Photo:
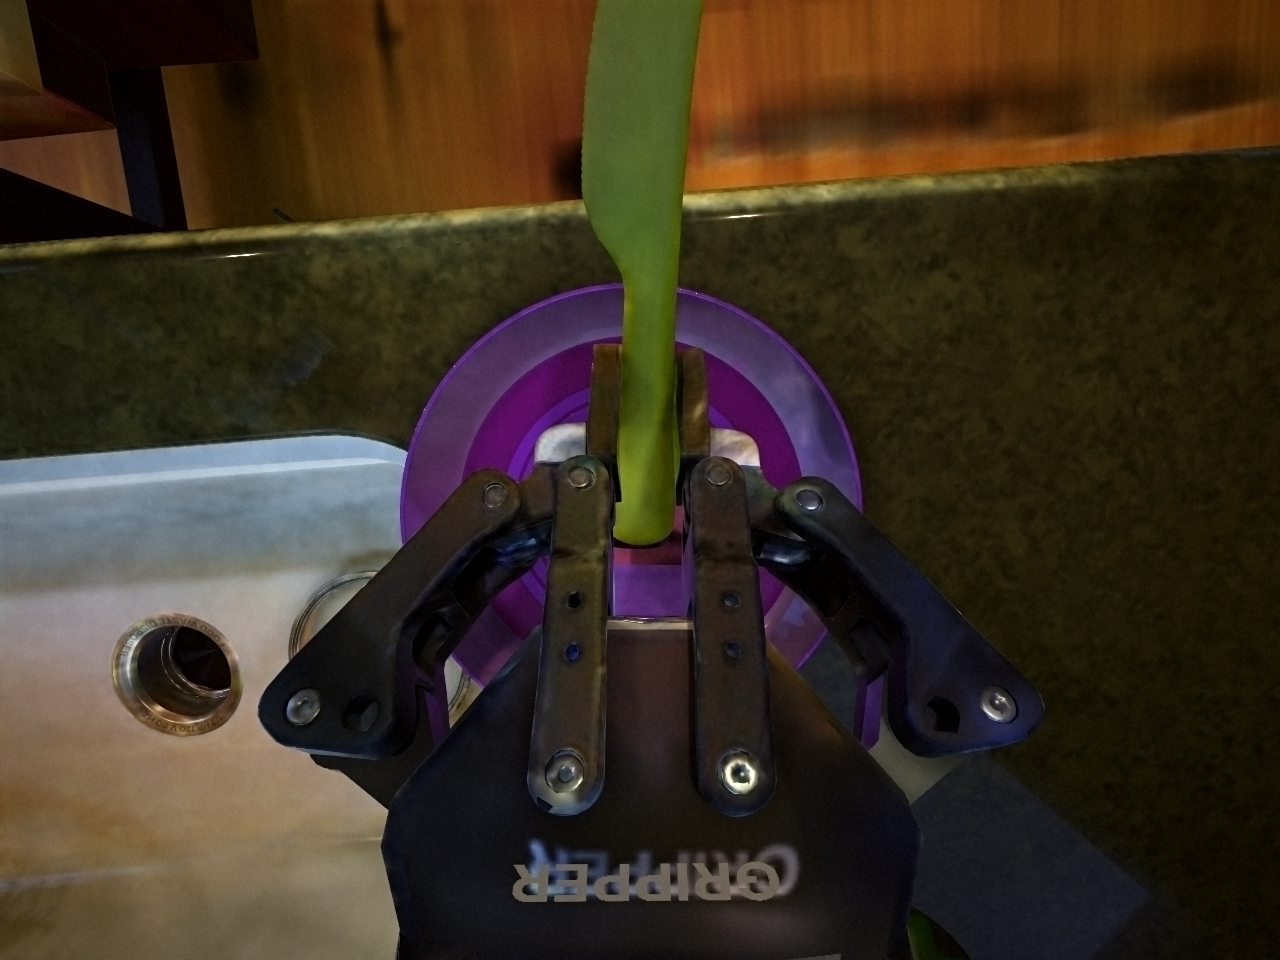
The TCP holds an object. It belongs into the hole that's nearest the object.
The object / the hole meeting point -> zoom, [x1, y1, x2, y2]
[460, 320, 780, 640]
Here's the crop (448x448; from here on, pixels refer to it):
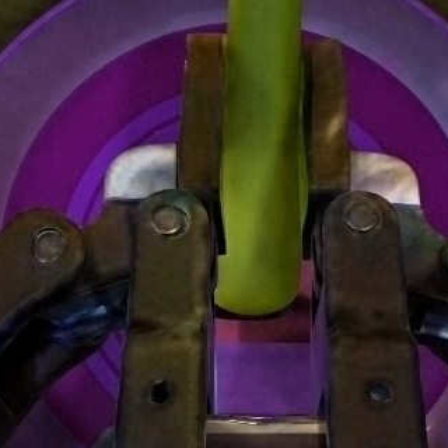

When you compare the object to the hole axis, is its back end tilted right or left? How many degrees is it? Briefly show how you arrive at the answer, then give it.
Leading end at [250, 311]
50 mm back along its center line: [259, 142]
If it were straight, that would be at [255, 144]
The difference has a component of 3.8 px right
At about 4.84 px/mm, that's 3.8 / 4.84 = 0.8 mm
Its back end leans asin(0.8 / 50) = 1° that way, so its leading end points left
Final answer: right, 1°

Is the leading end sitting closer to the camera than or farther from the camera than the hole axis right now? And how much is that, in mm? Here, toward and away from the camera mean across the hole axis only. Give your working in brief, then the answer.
Leading end at [250, 311], hole at [243, 303]
Gap along the axis ≈ 0.2 mm
Pushed straight in, it lands at [250, 312]
Its miss has a component of 8.1 px closer to the camera
Scale that way ≈ 2.92 px/mm
Offset = 8.1 / 2.92 = 2.8 mm
Final answer: closer, 2.8 mm

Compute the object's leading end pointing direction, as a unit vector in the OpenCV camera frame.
[-0.04, 0.77, 0.63]

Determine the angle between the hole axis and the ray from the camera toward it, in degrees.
44°
